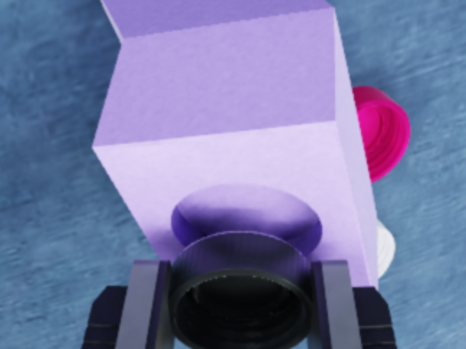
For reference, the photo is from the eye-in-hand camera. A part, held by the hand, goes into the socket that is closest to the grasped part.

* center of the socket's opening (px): (246, 229)
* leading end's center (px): (241, 278)
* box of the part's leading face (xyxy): [169, 228, 313, 321]
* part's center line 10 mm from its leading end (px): (240, 316)
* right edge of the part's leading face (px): (312, 281)
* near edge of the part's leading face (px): (245, 227)
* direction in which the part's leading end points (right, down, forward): [0.05, -0.57, 0.82]
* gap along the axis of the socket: 5.5 mm
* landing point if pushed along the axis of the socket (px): (243, 255)

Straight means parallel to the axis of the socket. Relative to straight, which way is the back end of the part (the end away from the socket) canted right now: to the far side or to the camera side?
Camera side

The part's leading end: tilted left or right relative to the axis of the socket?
left

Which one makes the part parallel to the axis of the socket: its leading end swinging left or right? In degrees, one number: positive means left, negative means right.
-4

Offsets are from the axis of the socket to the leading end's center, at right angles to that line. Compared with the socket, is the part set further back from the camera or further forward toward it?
Further back
